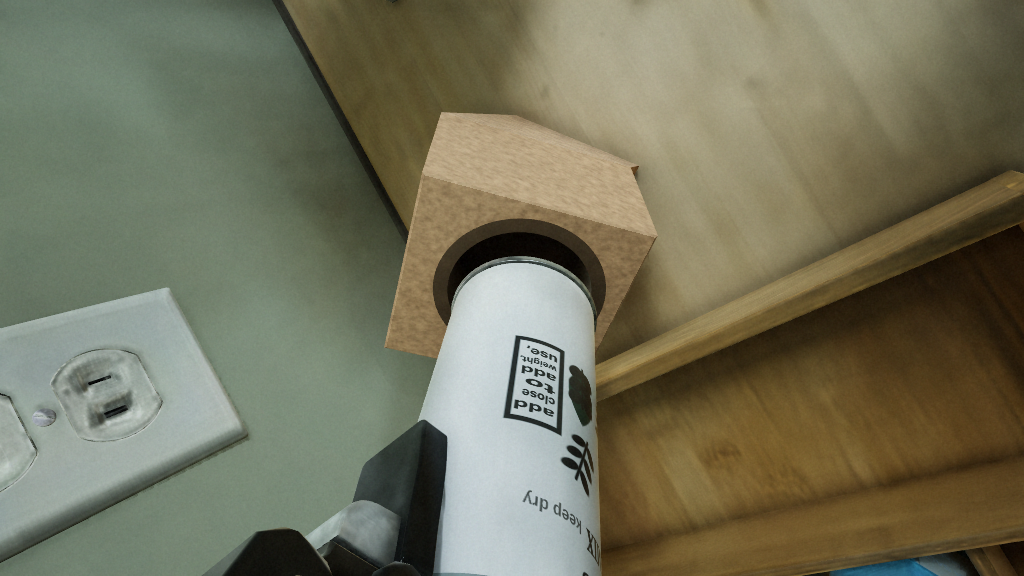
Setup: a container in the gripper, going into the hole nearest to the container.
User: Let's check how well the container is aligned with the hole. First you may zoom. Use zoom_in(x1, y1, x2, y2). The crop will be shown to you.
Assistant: zoom_in(320, 36, 860, 576)
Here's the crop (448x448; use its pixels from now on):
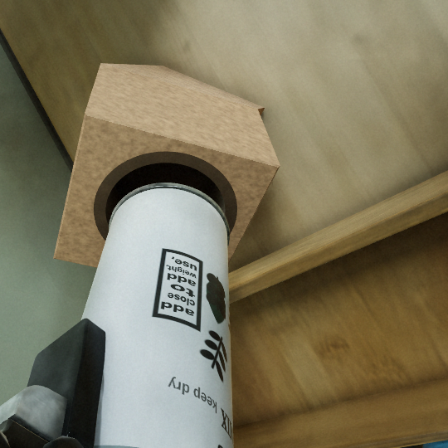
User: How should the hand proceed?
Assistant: Tilt the container's tail end 5 deg right, pivoting on its leading end. Shift the container 7.3 mm away from the camera. Then push it straight in.
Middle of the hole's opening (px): [165, 214]
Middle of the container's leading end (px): [168, 233]
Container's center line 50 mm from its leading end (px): [156, 323]
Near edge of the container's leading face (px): [168, 182]
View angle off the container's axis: 38 deg
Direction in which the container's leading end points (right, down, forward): [0.10, -0.57, 0.82]
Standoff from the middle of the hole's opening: 23.5 mm
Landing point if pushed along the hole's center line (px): [168, 201]
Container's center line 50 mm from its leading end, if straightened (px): [170, 326]
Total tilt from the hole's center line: 6 deg
